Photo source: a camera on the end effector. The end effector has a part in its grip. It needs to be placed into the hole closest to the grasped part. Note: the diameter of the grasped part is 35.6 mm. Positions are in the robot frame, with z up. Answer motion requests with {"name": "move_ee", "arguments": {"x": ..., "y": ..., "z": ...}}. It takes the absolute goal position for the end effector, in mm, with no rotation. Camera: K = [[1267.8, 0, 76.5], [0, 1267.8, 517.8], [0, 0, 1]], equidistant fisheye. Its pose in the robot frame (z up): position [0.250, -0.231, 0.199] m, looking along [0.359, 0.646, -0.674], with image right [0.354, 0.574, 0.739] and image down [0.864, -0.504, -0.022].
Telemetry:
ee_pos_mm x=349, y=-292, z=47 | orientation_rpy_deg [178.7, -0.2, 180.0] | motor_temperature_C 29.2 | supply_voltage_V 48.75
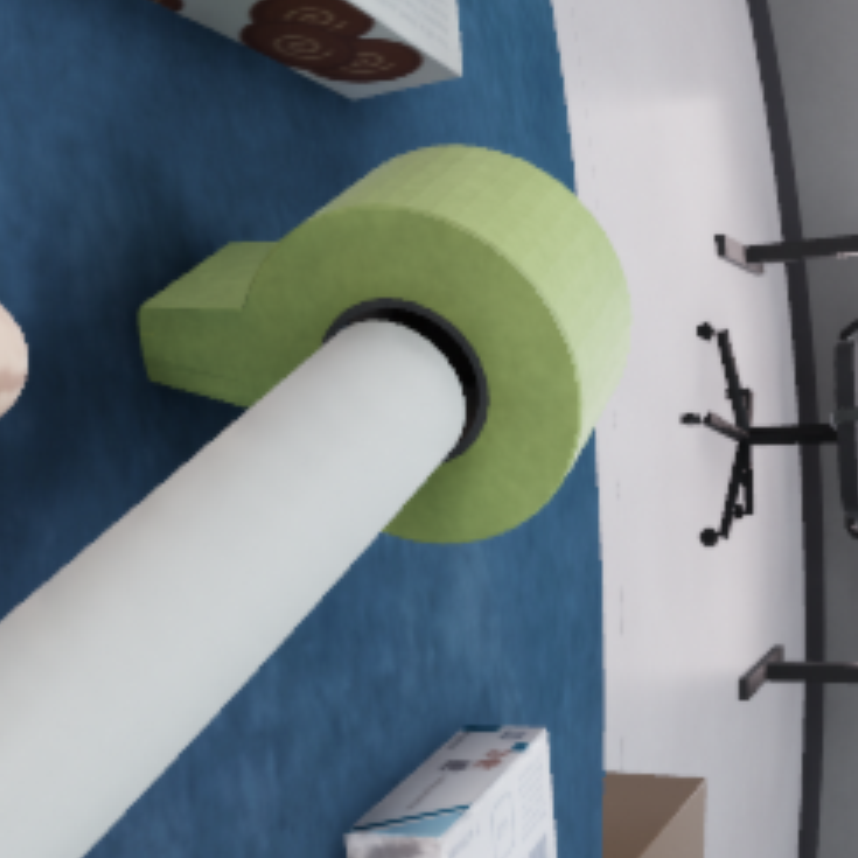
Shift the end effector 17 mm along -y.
{"name": "move_ee", "arguments": {"x": 349, "y": -309, "z": 47}}
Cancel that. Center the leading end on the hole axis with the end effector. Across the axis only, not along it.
{"name": "move_ee", "arguments": {"x": 349, "y": -292, "z": 48}}
